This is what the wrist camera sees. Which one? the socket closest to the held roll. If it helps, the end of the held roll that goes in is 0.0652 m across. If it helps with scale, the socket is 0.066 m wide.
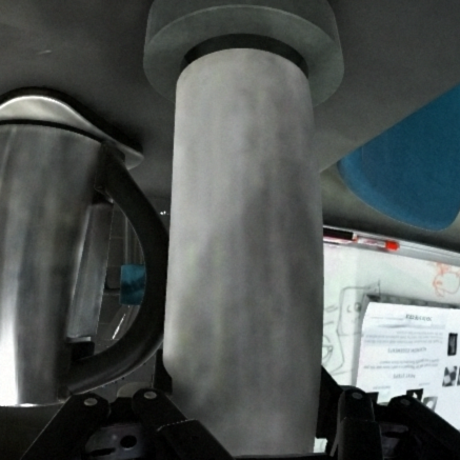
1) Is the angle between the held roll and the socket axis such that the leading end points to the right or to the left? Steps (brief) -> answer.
Leading end at (242, 91)
50 mm back along its center line: (245, 182)
If it were straight, that would be at (242, 184)
The difference has a component of 3.2 px to the right
At about 2.26 px/mm, that's 3.2 / 2.26 = 1.4 mm
Its rear end leans asin(1.4 / 50) = 2° that way, so its leading end points to the left
So: Left

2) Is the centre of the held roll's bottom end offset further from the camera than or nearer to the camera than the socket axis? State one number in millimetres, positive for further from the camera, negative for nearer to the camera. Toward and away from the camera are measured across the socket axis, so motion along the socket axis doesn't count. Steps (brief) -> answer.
Leading end at (242, 91), socket at (243, 74)
Gap along the axis ≈ 13.3 mm
Pushed straight in, it lands at (242, 70)
Its miss has a component of 3.8 px nearer to the camera
Scale that way ≈ 1.1 px/mm
Offset = 3.8 / 1.1 = 3.5 mm
So: -3.5

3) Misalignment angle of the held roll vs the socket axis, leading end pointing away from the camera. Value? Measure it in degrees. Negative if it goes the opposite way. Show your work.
Leading end at (242, 91)
50 mm back along its center line: (245, 182)
If it were straight, that would be at (242, 184)
The difference has a component of 2.7 px nearer to the camera
At about 0.73 px/mm, that's 2.7 / 0.73 = 3.7 mm
Its rear end leans asin(3.7 / 50) = 4° that way, so its leading end points further from the camera
So: 4

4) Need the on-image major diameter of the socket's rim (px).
129 px

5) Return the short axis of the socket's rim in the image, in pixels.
72 px

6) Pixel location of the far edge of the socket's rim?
(244, 105)

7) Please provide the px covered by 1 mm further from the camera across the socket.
1.1

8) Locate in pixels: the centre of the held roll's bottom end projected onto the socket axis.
(244, 95)
